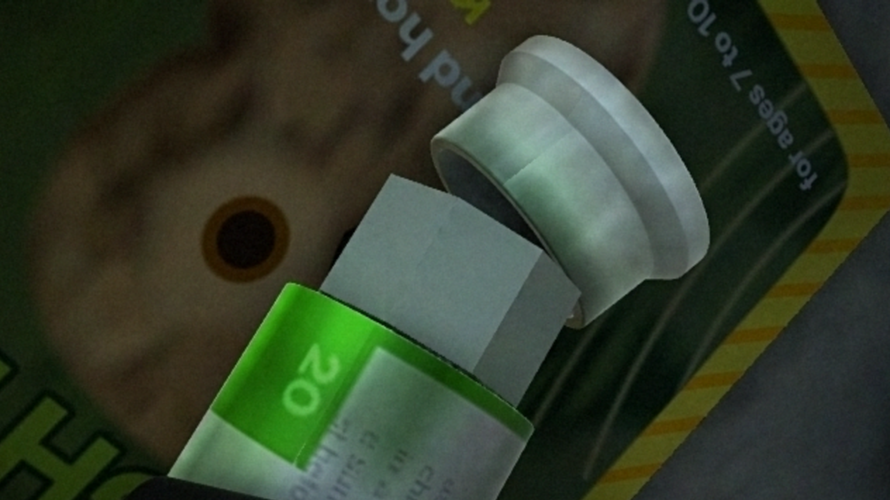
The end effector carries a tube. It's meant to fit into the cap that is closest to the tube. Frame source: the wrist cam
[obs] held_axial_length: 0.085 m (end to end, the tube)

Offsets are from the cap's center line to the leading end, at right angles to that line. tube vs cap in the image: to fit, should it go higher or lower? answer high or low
low
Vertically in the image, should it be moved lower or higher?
Lower
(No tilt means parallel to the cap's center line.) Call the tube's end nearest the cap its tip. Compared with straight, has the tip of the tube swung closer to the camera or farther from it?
farther
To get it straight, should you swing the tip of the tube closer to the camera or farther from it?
closer
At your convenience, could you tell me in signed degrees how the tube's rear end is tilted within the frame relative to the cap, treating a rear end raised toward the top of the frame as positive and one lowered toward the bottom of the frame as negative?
-21°
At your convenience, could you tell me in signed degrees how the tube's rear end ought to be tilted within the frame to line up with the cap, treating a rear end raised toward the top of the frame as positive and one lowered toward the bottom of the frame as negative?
+21°
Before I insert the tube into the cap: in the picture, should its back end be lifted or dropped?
Lifted
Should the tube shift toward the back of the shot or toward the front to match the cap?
Toward the back
